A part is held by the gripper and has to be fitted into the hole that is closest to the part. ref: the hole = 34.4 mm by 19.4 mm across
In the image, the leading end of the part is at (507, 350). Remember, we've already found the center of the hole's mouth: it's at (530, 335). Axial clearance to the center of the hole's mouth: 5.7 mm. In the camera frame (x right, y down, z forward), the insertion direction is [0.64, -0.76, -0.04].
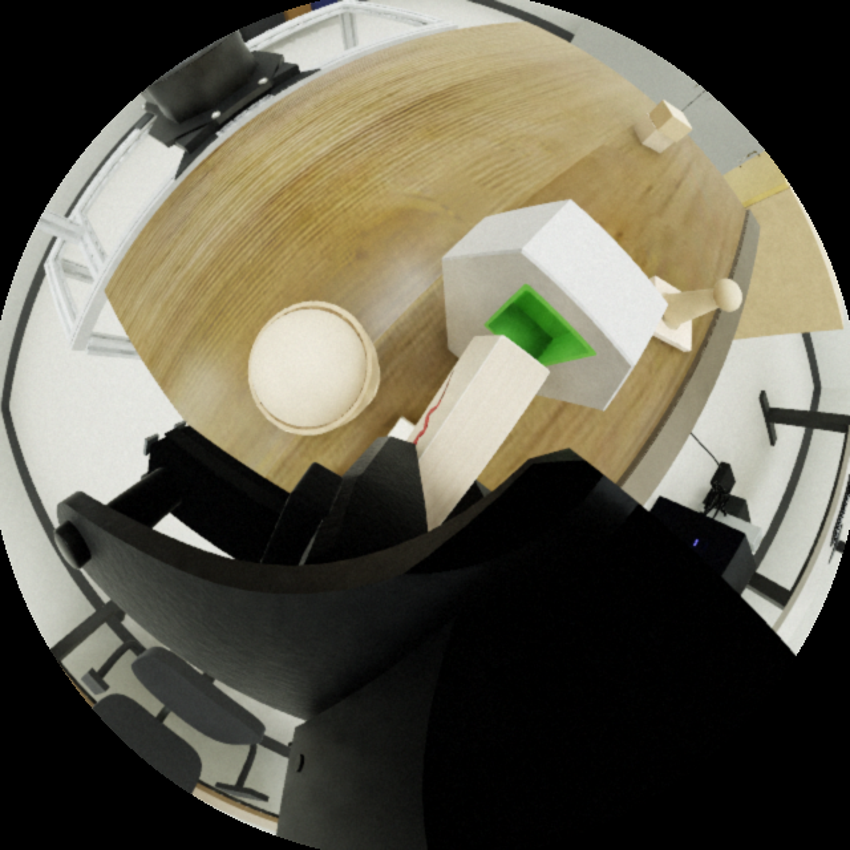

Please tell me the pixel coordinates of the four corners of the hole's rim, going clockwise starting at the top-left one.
(487, 325), (526, 289), (589, 352), (531, 366)
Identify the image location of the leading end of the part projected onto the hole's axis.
(517, 351)
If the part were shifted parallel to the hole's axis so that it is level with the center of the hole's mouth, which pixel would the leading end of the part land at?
(519, 335)
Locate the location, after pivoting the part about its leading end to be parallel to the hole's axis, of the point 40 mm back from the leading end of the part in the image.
(413, 462)
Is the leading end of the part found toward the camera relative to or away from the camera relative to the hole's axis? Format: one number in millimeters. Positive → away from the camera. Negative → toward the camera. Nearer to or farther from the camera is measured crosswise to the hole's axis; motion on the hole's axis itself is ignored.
4.7
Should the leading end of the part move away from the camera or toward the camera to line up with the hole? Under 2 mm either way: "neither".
toward
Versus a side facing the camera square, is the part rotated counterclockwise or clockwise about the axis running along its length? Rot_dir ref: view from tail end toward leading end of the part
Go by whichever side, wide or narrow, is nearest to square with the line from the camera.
clockwise
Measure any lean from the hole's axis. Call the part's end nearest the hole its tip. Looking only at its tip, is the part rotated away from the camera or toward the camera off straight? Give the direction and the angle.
Toward the camera, 10°
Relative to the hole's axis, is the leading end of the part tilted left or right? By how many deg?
left, 6 degrees
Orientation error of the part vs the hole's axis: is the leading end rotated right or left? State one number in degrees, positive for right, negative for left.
-6
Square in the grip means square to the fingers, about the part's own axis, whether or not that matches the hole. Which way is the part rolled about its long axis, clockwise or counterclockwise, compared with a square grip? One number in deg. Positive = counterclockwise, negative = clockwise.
0
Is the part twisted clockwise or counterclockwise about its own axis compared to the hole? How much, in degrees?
clockwise, 7 degrees
